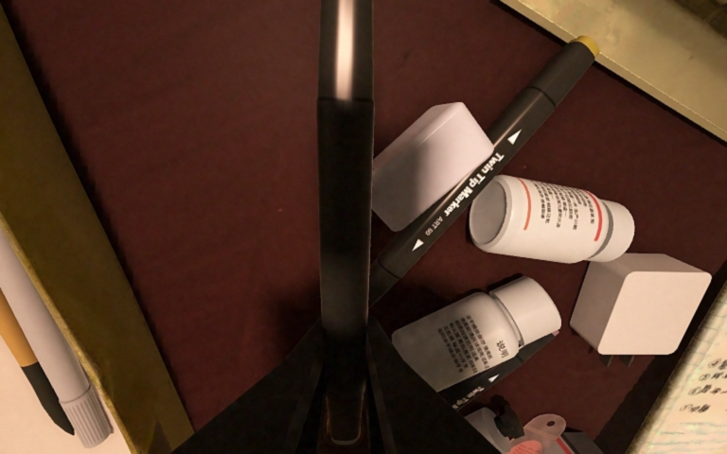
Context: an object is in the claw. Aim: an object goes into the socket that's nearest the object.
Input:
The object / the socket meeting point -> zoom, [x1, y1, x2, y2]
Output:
[250, 294, 410, 454]
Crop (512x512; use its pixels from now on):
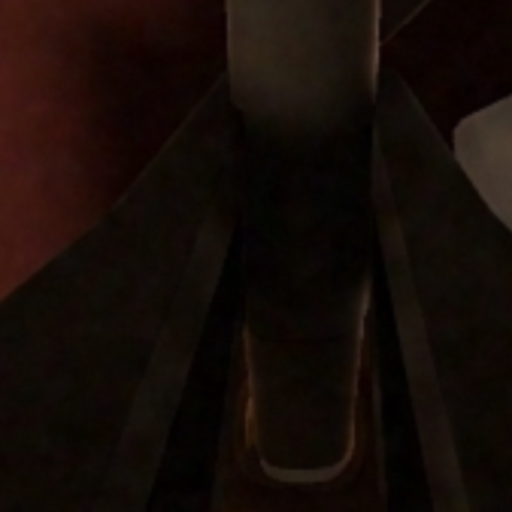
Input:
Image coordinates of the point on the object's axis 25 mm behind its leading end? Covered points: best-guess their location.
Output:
(305, 289)
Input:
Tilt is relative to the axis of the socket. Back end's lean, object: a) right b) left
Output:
b
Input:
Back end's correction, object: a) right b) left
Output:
a
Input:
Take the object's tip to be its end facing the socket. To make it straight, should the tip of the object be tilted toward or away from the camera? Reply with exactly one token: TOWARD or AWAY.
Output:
TOWARD
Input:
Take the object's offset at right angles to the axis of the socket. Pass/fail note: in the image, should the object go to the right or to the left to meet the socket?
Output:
To the left
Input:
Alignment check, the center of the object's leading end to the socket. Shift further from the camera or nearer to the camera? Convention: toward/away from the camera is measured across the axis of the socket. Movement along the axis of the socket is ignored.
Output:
further
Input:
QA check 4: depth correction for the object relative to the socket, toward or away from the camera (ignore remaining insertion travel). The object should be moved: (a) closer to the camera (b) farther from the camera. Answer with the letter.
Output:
b
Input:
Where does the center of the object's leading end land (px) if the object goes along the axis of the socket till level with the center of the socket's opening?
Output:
(301, 457)
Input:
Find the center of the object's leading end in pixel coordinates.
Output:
(304, 440)
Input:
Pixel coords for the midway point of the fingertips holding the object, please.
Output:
(312, 111)
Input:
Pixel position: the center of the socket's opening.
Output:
(300, 422)
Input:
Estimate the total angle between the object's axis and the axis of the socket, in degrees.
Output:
6 deg
